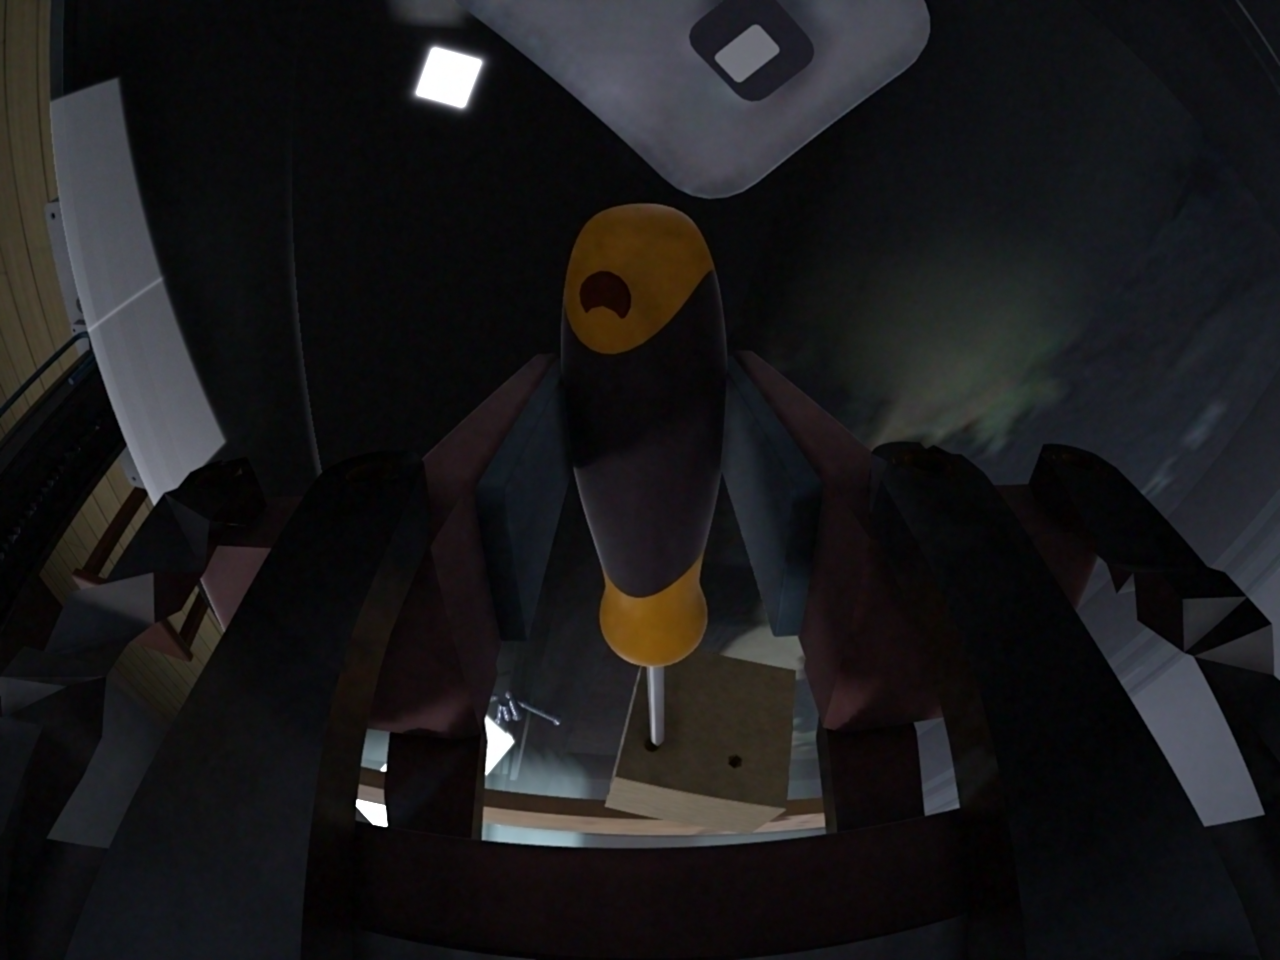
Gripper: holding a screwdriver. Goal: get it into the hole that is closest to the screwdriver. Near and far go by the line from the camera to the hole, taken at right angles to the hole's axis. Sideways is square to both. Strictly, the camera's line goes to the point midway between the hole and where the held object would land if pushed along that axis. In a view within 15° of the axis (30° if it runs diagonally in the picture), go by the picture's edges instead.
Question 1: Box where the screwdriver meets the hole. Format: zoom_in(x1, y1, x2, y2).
zoom_in(610, 690, 710, 790)
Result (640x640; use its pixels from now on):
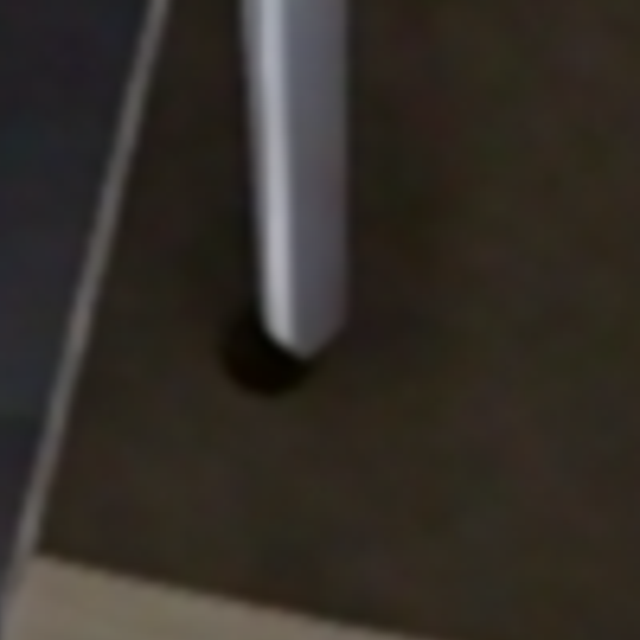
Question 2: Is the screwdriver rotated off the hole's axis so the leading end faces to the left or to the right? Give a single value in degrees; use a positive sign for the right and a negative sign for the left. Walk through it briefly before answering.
Leading end at (305, 343)
30 mm back along its center line: (301, 152)
If it were straight, that would be at (389, 165)
The difference has a component of 86.0 px to the left
At about 17.71 px/mm, that's 86.0 / 17.71 = 4.9 mm
Its tail end leans asin(4.9 / 30) = 9° that way, so its leading end points to the right
Final answer: 9
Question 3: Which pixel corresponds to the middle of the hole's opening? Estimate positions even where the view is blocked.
(269, 350)
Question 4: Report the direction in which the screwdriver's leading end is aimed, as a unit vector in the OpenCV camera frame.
[0.03, 0.75, 0.66]
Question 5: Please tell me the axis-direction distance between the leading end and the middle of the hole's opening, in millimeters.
1.7
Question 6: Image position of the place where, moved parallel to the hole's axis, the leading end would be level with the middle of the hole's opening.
(301, 352)
